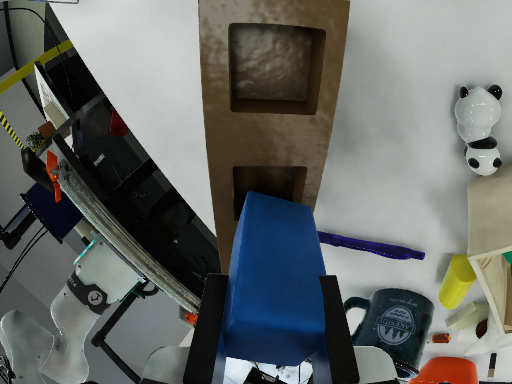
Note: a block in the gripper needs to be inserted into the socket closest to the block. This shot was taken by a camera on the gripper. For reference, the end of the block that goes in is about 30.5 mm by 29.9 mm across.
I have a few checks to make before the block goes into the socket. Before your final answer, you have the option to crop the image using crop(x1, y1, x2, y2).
crop(100, 84, 400, 384)
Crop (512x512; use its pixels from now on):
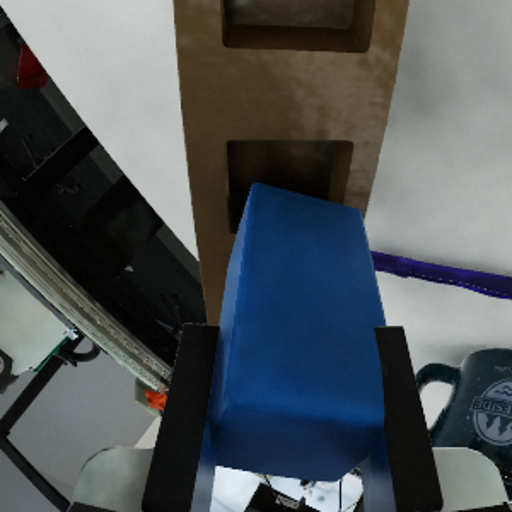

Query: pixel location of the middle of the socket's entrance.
[286, 191]

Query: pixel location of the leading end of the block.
[291, 239]

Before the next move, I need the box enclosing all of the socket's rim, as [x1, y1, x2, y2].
[223, 139, 355, 235]

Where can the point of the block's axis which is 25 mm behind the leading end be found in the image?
[292, 308]

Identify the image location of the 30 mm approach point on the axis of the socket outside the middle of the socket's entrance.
[298, 275]

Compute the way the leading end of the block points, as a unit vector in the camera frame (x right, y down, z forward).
[0.04, -0.52, 0.85]

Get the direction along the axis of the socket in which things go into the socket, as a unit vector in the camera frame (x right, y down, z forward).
[-0.06, -0.63, 0.77]

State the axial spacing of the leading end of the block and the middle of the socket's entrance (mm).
11.6

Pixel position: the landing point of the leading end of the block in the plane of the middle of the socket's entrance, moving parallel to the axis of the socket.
[287, 210]

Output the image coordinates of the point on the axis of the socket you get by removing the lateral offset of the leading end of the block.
[290, 220]

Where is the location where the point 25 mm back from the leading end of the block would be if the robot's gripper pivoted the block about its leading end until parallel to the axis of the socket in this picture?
[302, 317]

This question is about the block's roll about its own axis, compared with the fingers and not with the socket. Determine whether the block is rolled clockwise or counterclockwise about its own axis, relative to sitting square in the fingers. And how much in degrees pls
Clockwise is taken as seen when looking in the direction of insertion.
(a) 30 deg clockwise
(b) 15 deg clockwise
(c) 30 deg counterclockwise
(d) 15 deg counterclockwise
b

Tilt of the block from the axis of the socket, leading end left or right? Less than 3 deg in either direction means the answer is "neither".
Right

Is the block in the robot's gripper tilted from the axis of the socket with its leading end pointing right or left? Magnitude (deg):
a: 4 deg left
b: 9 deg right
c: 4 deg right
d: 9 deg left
c

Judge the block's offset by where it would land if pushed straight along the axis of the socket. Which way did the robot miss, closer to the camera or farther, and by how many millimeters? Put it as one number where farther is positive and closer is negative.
+7.5 mm

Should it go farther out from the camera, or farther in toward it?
Farther in toward the camera, 7.5 mm.

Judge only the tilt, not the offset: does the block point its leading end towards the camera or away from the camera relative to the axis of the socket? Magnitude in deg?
8 deg away

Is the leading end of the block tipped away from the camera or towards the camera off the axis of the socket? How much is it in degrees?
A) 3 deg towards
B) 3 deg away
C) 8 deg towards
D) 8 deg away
D

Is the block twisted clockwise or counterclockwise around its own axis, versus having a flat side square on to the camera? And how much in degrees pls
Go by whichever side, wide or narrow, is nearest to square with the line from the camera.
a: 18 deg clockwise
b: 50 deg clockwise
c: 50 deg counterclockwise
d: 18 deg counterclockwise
a

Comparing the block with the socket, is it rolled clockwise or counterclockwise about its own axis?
Clockwise

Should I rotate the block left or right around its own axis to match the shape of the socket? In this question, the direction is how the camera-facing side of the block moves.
Left
